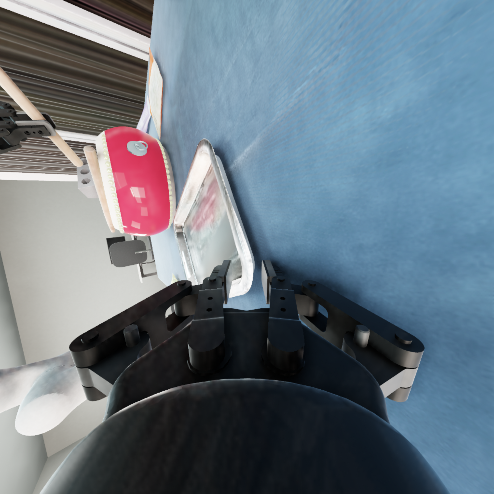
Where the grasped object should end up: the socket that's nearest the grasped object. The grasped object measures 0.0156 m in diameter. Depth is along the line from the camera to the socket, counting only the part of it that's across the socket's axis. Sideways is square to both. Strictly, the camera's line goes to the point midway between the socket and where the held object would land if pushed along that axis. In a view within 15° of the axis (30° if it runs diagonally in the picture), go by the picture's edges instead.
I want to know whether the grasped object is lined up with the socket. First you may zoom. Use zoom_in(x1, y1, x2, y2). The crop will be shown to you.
zoom_in(20, 110, 120, 210)
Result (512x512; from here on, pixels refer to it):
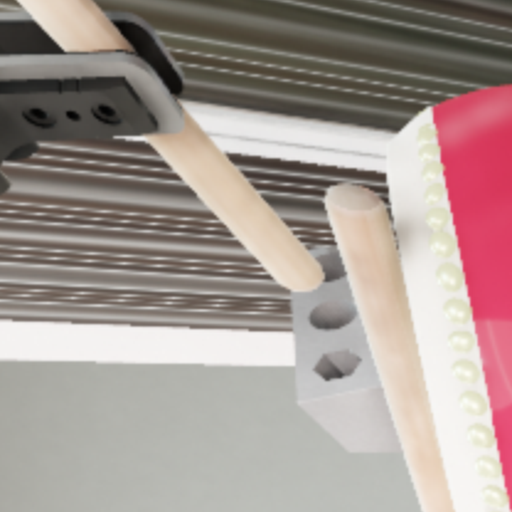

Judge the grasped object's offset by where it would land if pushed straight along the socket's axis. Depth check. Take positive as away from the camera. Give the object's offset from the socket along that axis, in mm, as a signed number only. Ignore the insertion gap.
+2.6

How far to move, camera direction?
2.6 mm toward the camera.

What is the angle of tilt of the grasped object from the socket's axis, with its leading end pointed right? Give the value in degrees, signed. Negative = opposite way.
0

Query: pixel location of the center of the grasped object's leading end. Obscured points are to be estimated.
[308, 284]

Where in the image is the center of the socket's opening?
[333, 314]

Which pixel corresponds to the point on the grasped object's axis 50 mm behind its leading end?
[201, 163]

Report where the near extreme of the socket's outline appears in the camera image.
[344, 326]

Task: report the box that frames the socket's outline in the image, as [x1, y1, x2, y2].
[308, 299, 357, 330]

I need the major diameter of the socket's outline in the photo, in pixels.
49 px

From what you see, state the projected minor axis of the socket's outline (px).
29 px

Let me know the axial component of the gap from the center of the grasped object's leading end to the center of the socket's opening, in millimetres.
12.8 mm

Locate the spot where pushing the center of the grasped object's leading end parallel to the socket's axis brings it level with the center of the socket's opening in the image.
[332, 310]

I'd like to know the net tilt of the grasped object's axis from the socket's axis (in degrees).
1°
